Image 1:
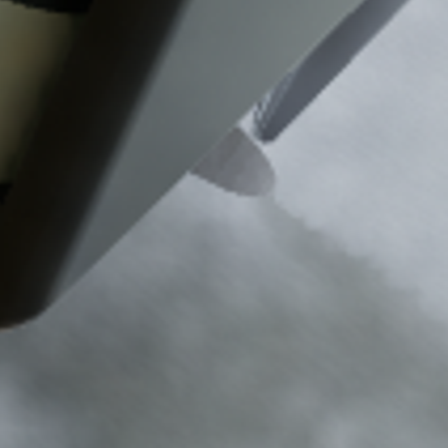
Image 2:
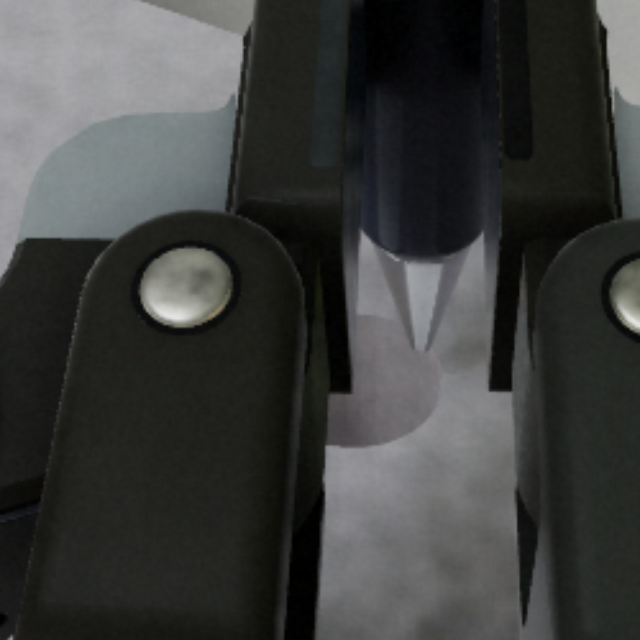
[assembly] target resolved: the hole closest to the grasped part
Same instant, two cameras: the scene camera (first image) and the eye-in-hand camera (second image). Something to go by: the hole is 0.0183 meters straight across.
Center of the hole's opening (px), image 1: (185, 125)
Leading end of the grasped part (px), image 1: (260, 138)
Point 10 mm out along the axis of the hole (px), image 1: (253, 29)
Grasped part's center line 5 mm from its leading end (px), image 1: (289, 88)
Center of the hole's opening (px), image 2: (353, 377)
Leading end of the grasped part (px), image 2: (421, 346)
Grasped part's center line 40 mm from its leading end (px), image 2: (423, 46)
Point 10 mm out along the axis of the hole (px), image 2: (351, 306)
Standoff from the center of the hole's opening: 4.2 mm
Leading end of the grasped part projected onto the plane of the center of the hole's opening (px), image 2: (420, 375)
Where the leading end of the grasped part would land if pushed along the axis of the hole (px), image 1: (231, 178)

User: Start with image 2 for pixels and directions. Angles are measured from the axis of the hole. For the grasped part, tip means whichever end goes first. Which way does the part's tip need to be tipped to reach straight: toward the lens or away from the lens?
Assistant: Toward the lens, by 7°.

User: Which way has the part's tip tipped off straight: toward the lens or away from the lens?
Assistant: Away from the lens, by 7°.
